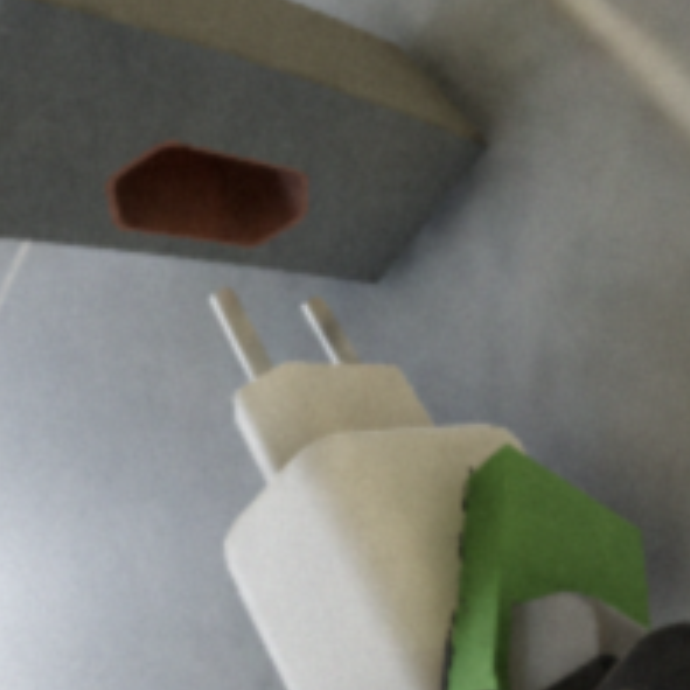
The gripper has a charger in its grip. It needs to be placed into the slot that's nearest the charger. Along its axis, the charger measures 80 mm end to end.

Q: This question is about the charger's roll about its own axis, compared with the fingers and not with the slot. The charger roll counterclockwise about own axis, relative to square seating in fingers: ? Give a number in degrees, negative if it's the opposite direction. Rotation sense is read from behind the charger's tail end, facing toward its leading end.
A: -0.3

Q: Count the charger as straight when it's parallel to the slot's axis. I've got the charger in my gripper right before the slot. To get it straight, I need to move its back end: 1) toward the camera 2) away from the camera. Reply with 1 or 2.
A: 1

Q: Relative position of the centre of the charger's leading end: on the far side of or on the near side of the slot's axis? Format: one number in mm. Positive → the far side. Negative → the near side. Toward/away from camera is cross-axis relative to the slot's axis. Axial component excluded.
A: 13.6

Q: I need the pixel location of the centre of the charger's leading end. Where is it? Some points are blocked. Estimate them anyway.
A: (269, 300)

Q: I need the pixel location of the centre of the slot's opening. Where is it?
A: (214, 198)

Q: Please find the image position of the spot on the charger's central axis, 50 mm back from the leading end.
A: (430, 588)

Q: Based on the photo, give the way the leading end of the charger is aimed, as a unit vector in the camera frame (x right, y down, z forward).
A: [-0.46, -0.81, 0.37]

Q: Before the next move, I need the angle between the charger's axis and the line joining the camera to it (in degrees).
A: 57.1°

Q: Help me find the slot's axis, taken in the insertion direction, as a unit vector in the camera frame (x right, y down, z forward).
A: [-0.46, -0.79, 0.41]

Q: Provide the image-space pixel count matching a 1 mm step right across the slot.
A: 6.8

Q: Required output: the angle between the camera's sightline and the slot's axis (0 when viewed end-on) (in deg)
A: 46.7°

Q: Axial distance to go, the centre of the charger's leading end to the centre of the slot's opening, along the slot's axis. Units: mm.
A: 11.5 mm

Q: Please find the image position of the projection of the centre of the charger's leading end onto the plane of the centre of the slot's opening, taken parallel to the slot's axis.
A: (240, 250)

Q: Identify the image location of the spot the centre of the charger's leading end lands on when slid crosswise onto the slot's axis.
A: (244, 250)

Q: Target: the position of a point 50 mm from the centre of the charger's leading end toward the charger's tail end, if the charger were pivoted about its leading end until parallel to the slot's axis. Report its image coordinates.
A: (432, 584)
